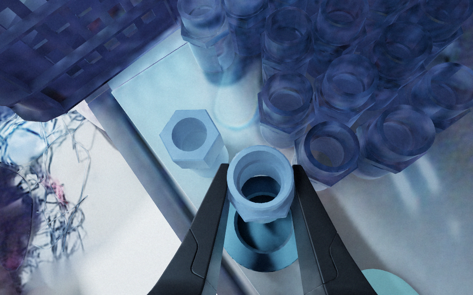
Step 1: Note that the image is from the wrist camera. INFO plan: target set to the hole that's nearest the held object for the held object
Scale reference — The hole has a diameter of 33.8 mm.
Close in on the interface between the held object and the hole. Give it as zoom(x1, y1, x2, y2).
zoom(180, 90, 360, 270)
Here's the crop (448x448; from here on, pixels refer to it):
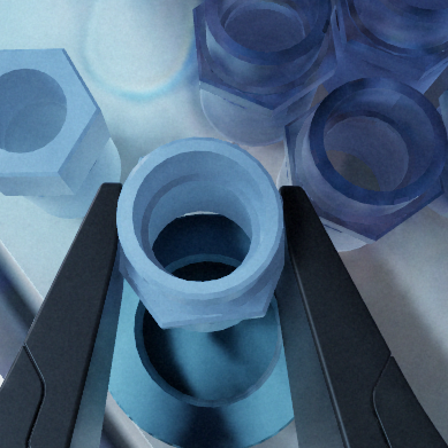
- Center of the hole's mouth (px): (207, 328)
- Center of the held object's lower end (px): (202, 263)
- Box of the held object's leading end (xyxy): [136, 198, 270, 332]
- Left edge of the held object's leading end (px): (136, 264)
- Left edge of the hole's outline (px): (133, 328)
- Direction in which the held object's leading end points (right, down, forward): [0.10, 0.30, 0.95]
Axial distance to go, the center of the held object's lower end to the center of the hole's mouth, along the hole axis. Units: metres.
Can't tell exactly when looking along the axis: about 0.0000 to 0.0080 m. A side view would settle it.
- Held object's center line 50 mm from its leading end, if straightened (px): (194, 233)
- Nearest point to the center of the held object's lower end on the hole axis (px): (207, 328)
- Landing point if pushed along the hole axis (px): (202, 264)
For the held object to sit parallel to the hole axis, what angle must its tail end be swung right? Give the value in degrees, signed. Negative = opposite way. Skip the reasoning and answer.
-1
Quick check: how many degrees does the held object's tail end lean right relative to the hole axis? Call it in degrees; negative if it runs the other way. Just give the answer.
1
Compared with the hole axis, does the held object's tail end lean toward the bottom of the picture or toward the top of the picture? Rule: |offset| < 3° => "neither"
neither
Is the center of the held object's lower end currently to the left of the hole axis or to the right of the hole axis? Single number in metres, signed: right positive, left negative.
-0.0008
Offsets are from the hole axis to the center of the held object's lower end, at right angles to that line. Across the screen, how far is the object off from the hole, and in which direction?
0.8 mm to the left
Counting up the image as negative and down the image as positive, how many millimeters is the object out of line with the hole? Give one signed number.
-14.5 mm
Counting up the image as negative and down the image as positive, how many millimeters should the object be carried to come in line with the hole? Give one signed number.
+14.5 mm
